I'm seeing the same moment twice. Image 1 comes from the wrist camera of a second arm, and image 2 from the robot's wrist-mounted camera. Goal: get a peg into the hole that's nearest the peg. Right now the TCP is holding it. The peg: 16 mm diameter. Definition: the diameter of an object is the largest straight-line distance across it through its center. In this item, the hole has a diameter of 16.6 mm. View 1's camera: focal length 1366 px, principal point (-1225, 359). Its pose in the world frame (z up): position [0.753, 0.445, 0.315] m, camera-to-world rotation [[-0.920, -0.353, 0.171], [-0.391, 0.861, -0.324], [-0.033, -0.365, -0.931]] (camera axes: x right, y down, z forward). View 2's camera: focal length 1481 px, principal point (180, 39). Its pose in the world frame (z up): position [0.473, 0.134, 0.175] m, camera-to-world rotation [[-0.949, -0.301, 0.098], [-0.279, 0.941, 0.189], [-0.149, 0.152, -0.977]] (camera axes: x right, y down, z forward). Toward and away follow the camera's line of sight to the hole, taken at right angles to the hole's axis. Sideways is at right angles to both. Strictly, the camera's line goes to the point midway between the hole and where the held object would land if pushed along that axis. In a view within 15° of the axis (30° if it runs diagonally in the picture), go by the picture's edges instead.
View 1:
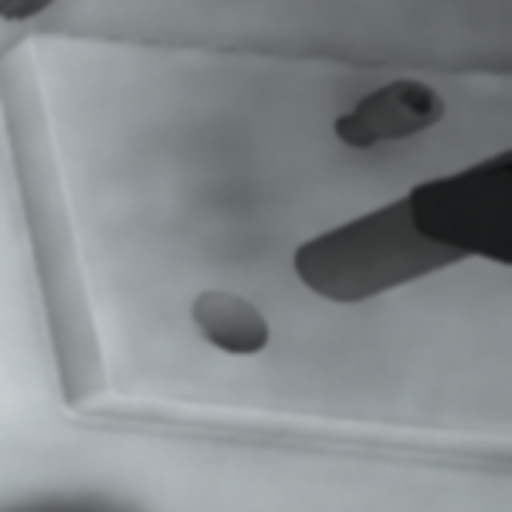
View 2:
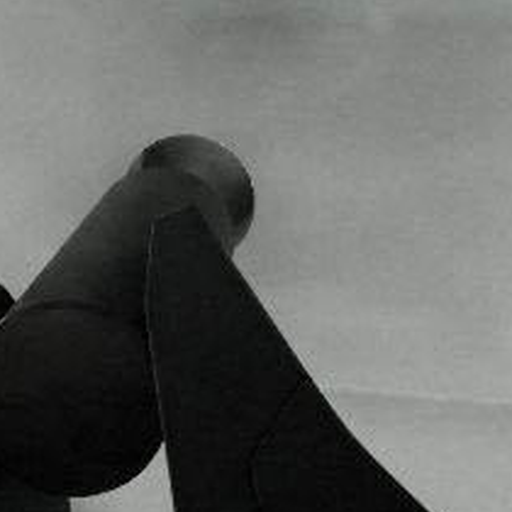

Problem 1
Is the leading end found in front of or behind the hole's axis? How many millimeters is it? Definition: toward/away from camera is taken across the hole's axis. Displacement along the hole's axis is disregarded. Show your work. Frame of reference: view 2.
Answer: View 2: leading end at (163, 237), hole at (188, 200)
View 1: leading end at (330, 272), hole at (230, 321)
Let g be the gap along the axis, d the offset away from view 2's camera, and s the offset to the right in view 2
s ≈ -0.5 mm
In view 2 it looks 4.9 mm out along the axis: 0.29 g + 0.96 d = 4.9
In view 1 it looks 19.2 mm out along the axis: 0.76 g - 0.54 d + 0.37 s = 19.2
Solving: g = 24.0 mm, d = -2.1 mm
So: in front, 2.1 mm
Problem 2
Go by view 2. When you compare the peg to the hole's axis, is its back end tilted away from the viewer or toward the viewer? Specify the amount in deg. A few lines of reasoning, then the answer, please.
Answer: Leading end at (163, 237)
30 mm back along its center line: (112, 323)
If it were straight, that would be at (109, 330)
The difference has a component of 7.7 px toward the viewer
At about 10.39 px/mm, that's 7.7 / 10.39 = 0.7 mm
Its back end leans asin(0.7 / 30) = 1° that way, so its leading end points away from the viewer
So: toward, 1°
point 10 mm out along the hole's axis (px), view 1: (270, 305)
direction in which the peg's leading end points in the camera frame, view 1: [0.02, 0.39, 0.92]
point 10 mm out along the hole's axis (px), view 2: (176, 221)
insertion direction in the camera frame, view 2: [0.15, -0.15, 0.98]
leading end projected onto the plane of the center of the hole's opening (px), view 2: (193, 183)
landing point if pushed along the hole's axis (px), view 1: (231, 313)
